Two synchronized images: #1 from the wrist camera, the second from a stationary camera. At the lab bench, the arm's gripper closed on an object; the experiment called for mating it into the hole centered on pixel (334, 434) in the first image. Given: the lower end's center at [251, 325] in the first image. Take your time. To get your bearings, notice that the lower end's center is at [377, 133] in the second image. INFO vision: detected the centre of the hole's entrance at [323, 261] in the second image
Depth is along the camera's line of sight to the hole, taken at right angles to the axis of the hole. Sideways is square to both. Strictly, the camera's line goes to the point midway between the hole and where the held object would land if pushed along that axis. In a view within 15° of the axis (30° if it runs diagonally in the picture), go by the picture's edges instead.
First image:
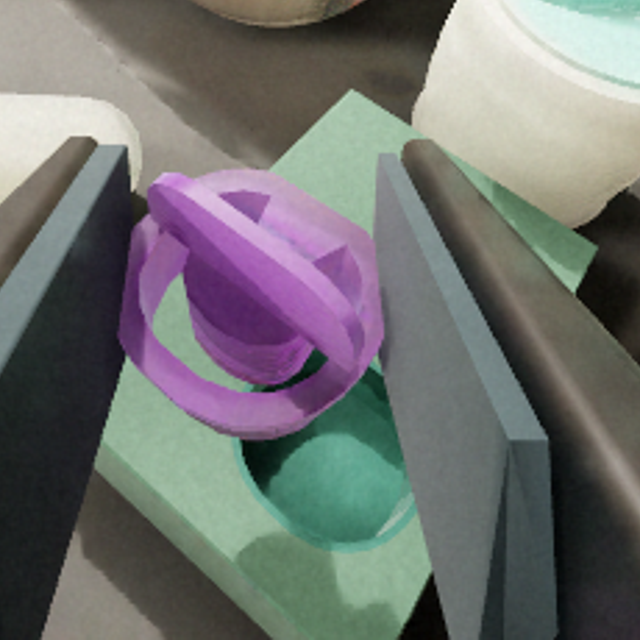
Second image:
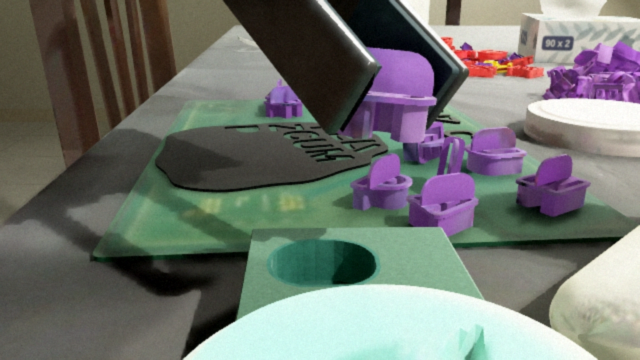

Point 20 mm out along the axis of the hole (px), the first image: [365, 392]
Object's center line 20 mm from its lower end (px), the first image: [250, 242]
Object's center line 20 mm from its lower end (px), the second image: [386, 60]
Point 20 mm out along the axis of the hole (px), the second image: [324, 195]
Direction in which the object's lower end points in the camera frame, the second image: [-0.09, 0.97, 0.24]
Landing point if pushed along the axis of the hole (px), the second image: [373, 247]
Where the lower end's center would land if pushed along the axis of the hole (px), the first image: [225, 416]

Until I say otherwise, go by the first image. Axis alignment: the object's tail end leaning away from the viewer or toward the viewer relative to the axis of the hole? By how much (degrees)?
Toward, 4°

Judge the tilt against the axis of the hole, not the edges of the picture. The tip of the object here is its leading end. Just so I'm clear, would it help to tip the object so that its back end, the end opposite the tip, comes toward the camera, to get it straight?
No

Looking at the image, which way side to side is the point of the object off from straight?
Right

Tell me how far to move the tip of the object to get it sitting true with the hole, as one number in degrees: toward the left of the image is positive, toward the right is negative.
6°

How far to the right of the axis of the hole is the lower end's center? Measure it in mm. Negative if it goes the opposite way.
-16.4

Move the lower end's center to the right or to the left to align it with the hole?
Right

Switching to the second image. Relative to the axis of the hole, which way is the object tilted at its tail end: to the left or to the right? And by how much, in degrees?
Right, 5°
